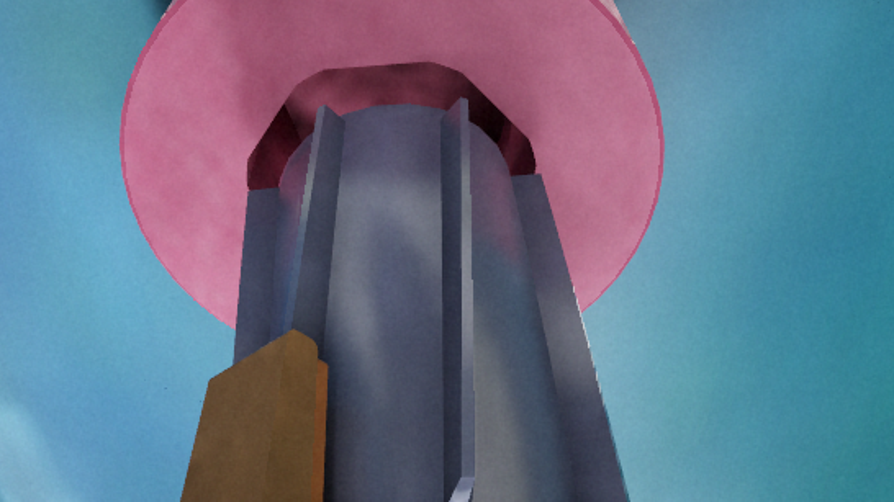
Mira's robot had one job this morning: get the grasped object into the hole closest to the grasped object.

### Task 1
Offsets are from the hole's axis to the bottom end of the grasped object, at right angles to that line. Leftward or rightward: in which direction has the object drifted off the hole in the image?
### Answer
Rightward
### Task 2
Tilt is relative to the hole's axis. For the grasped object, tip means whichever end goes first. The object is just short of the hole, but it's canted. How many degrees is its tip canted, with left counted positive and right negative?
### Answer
+5°
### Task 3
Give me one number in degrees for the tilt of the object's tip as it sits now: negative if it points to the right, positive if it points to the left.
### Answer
+5°
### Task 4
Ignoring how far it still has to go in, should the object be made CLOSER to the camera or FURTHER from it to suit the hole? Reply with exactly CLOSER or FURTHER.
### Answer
FURTHER
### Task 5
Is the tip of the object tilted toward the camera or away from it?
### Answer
toward
